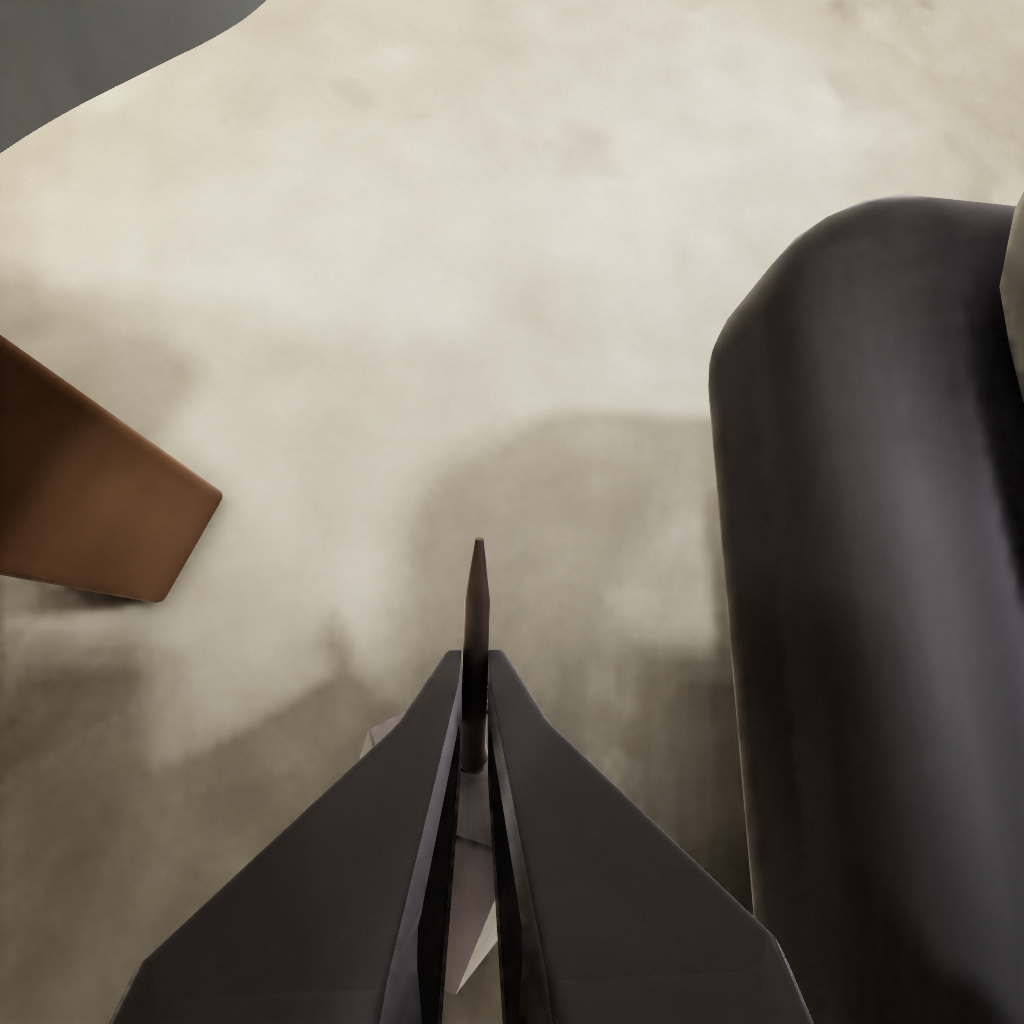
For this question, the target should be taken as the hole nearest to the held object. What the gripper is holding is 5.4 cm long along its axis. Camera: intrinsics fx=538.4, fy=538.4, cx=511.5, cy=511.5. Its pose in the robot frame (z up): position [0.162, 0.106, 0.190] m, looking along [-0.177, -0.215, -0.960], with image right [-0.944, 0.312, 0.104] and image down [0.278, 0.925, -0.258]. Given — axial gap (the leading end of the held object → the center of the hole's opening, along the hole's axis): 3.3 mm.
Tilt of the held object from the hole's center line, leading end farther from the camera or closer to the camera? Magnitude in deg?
Farther, 7°
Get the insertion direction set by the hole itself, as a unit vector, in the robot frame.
[0.51, 0.70, -0.50]
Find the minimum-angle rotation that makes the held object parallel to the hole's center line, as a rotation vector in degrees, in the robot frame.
[0, -9, -13]
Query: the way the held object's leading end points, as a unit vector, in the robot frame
[0.25, 0.79, -0.57]
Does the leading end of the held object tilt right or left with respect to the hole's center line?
Right
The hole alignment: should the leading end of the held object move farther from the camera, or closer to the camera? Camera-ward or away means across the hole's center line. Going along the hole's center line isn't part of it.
Farther
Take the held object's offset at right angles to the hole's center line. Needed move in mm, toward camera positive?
-3.9 mm
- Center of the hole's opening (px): (468, 761)
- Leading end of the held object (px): (472, 761)
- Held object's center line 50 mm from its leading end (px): (478, 558)
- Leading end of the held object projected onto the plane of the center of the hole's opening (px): (468, 773)
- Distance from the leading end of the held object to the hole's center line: 3.9 mm
